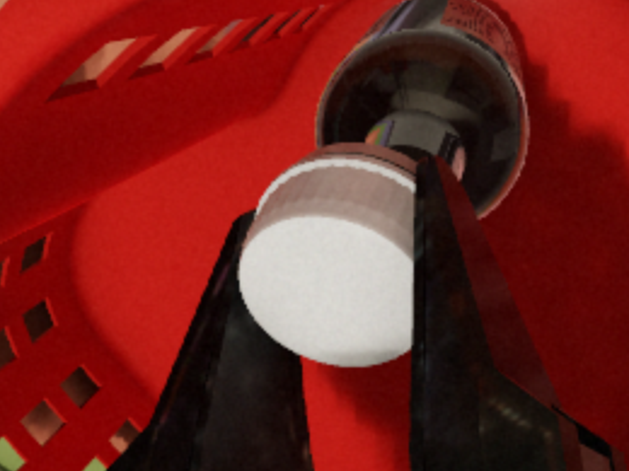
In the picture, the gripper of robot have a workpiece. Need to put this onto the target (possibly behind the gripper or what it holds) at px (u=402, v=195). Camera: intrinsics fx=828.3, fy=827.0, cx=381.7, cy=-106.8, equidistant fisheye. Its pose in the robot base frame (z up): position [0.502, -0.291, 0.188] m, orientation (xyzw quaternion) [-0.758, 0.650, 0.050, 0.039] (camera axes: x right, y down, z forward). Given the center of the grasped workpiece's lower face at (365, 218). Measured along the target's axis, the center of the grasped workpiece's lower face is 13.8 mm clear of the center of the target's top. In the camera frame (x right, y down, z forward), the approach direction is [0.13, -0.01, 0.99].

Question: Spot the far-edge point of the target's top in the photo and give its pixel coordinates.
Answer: (386, 241)
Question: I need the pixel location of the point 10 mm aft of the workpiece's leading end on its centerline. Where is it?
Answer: (344, 268)
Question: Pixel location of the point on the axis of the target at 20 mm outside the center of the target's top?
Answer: (384, 258)
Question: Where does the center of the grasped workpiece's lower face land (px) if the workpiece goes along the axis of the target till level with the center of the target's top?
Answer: (380, 179)
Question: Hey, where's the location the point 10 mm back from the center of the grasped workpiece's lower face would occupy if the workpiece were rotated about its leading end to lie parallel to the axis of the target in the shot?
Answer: (351, 254)
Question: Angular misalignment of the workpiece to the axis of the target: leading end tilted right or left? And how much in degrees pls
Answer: 1° right
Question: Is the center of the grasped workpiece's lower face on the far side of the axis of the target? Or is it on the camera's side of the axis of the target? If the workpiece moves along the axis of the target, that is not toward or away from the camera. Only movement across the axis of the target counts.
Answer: camera's side
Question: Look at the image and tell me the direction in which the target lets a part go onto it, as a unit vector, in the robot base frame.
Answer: [0.00, 0.00, -1.00]
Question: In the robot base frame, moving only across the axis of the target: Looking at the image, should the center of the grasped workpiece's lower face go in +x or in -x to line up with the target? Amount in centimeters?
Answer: 0.17 cm -x
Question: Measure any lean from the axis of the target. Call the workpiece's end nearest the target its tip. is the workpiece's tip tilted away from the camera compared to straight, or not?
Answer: no
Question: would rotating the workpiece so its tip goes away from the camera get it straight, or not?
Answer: yes
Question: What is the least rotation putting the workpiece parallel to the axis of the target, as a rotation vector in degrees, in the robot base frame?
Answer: [3, 11, 0]
